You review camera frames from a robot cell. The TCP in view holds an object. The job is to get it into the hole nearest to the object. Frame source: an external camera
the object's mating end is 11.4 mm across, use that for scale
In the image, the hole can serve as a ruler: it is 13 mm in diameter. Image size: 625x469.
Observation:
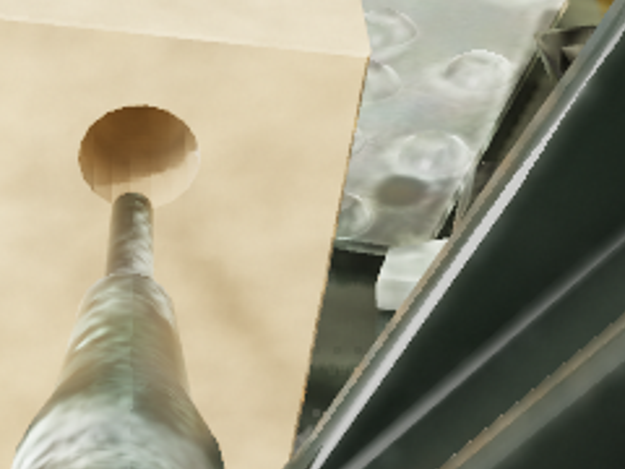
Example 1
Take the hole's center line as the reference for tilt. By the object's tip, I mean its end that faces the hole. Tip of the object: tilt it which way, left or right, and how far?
2° to the left
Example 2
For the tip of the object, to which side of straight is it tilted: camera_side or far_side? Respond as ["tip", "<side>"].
["tip", "far_side"]
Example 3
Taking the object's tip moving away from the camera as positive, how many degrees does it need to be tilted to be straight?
-7°
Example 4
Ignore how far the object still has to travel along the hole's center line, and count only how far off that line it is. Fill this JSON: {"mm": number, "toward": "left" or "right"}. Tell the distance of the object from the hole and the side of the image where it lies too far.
{"mm": 0.8, "toward": "left"}
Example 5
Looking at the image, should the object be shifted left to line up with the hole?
No
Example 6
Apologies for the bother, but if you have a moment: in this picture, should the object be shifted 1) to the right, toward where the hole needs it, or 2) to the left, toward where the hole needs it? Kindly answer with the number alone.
1
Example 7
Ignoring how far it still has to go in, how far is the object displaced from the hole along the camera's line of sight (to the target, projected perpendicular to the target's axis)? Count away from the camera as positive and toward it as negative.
+0.8 mm
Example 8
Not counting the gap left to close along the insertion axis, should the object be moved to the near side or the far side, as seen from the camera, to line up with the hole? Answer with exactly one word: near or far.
near
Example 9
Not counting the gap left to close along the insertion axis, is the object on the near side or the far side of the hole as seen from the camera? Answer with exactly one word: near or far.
far
